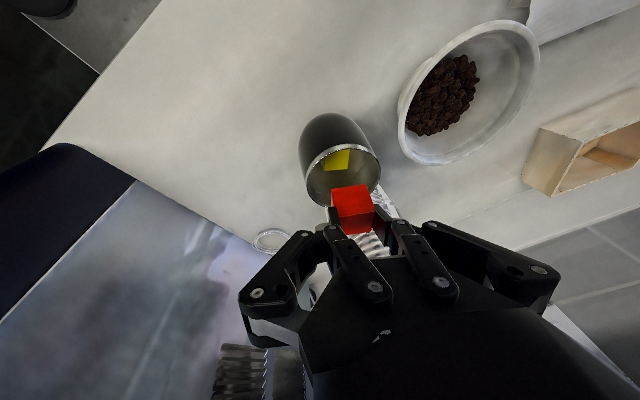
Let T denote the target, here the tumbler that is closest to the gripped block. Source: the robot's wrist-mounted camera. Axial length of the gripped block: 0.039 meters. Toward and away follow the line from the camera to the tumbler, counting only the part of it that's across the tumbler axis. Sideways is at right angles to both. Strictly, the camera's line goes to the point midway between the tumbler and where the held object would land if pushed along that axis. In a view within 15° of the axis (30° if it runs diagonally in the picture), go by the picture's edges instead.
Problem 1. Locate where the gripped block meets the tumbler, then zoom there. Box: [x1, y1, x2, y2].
[270, 120, 410, 260]
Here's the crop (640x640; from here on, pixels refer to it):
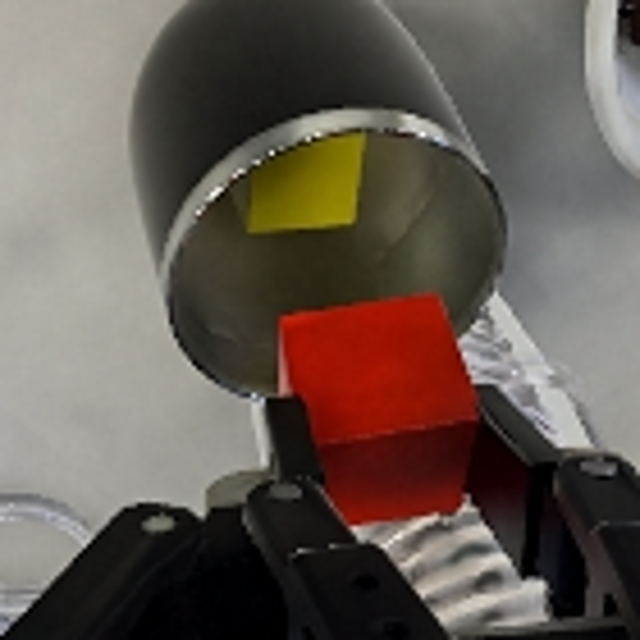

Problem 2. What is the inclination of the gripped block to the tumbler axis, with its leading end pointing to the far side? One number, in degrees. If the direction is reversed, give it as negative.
-5

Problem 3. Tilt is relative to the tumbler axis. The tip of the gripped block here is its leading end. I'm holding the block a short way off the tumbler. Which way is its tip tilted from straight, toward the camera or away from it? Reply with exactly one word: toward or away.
toward

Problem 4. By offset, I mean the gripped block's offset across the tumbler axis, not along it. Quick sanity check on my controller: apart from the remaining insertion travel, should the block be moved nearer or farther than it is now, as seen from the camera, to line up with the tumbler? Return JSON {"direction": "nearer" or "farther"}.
{"direction": "nearer"}

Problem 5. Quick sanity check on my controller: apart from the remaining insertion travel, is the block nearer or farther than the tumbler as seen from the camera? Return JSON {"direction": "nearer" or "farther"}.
{"direction": "farther"}

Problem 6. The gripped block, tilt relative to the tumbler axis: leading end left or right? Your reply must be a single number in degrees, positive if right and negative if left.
+7

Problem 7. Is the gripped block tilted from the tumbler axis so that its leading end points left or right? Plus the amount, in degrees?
7° right
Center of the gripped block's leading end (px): [353, 346]
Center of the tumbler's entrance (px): [338, 285]
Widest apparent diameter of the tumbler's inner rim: 339 px
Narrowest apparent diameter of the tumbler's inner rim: 256 px
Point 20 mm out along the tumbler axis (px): [360, 341]
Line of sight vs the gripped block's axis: 50°
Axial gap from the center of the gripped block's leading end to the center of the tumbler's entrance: 0.0116 m
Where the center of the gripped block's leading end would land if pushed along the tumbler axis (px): [341, 314]
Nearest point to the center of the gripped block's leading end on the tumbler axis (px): [350, 316]
